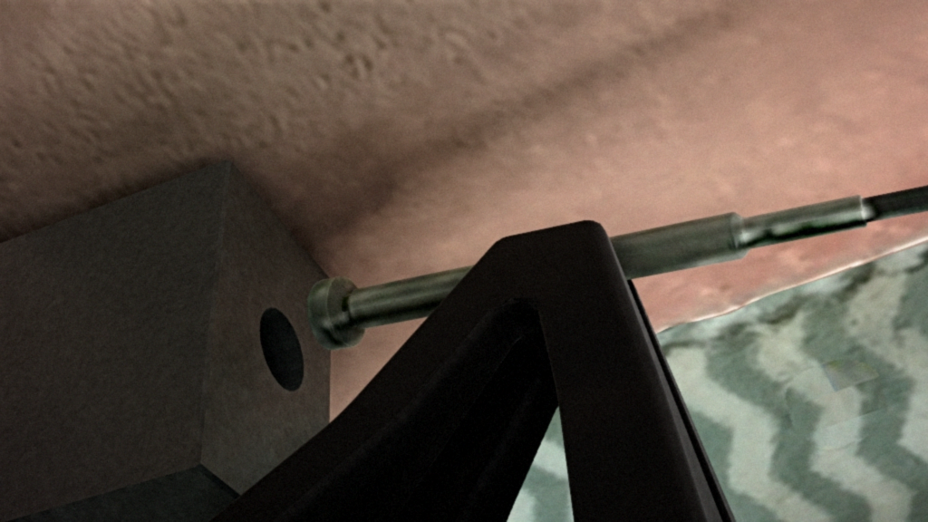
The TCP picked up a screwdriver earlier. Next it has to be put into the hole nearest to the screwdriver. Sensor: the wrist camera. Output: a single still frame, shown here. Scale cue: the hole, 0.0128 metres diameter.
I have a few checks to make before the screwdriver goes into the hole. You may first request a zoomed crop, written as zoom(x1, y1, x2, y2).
zoom(170, 142, 550, 522)
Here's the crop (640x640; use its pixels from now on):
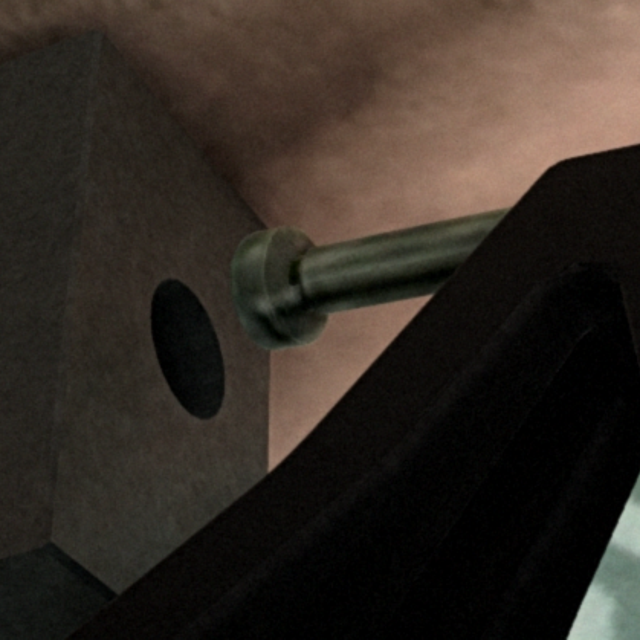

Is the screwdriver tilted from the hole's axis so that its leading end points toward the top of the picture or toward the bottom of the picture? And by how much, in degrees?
up, 6 degrees

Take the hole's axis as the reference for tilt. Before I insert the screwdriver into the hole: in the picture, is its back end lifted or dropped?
Dropped

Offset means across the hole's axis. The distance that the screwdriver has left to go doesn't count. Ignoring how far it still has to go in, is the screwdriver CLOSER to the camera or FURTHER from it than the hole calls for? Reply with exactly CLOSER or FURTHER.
CLOSER

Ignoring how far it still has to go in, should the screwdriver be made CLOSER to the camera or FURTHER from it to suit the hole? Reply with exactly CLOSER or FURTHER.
FURTHER
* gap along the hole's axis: 9.9 mm
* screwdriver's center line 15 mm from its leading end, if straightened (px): (420, 240)
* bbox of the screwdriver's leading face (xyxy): [222, 233, 291, 351]
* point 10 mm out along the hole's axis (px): (290, 317)
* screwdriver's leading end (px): (257, 292)
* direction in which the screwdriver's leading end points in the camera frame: [-0.88, 0.18, 0.43]
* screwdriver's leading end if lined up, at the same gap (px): (289, 317)

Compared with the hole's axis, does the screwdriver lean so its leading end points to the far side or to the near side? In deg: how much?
far side, 11 degrees

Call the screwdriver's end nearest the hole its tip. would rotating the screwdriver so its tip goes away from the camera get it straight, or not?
no
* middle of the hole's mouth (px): (188, 348)
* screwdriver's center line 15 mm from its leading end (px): (412, 262)
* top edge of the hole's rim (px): (166, 278)
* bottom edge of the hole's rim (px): (210, 419)
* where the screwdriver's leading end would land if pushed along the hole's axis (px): (155, 325)
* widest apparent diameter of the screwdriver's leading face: 120 px
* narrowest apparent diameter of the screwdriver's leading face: 66 px
